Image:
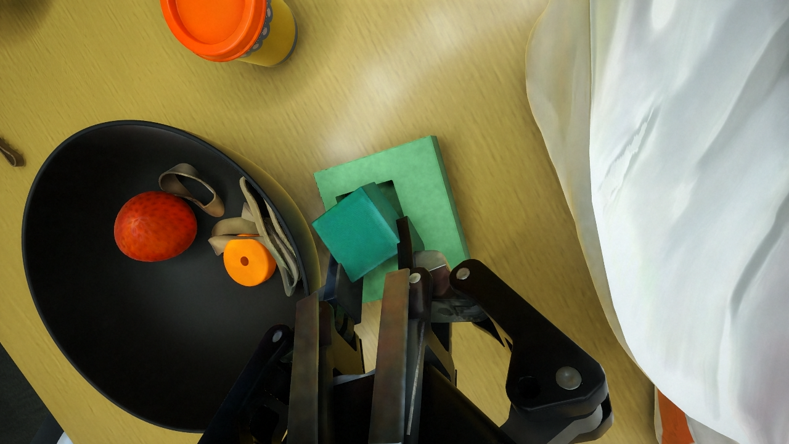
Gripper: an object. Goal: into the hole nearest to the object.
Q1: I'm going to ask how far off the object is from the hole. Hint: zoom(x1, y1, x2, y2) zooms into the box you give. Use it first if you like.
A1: zoom(250, 150, 430, 330)
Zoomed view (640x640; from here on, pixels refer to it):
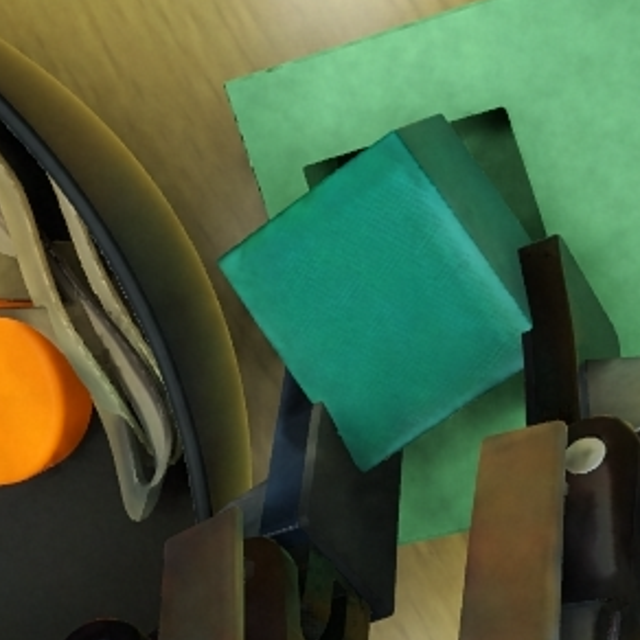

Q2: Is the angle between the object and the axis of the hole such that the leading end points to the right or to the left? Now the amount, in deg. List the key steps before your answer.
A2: Leading end at (427, 267)
20 mm back along its center line: (386, 301)
If it were straight, that would be at (386, 301)
The difference has a component of 0.5 px to the left
At about 7.4 px/mm, that's 0.5 / 7.4 = 0.1 mm
Its rear end leans asin(0.1 / 20) = 0° that way
Final answer: 0°

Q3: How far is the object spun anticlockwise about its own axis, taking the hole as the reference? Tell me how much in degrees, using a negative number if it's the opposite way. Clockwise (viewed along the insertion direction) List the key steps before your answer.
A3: Across its leading end, its midline runs from (359, 169) to (495, 363)
Matched to the hole, that would run from (391, 153) to (463, 377)
So it's rolled about 18° anticlockwise
Final answer: 18

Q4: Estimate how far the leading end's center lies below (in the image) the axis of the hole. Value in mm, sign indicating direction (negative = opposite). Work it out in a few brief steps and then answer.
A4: Leading end at (427, 267), hole at (438, 254)
Gap along the axis ≈ 6.4 mm
Pushed straight in, it lands at (439, 257)
Its miss has a component of 3.6 px toward the bottom of the picture
Scale that way ≈ 6.54 px/mm
Offset = 3.6 / 6.54 = 0.6 mm
Final answer: 0.6

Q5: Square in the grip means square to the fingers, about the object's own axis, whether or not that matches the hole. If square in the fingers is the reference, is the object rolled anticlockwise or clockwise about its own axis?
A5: Anticlockwise

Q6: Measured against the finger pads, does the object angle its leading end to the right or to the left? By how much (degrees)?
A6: Right, 2°

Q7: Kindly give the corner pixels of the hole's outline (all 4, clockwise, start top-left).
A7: (298, 166), (507, 104), (579, 342), (374, 393)

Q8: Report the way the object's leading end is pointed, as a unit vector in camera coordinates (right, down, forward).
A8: [0.21, -0.22, 0.95]

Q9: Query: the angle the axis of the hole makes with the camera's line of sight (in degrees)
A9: 20°
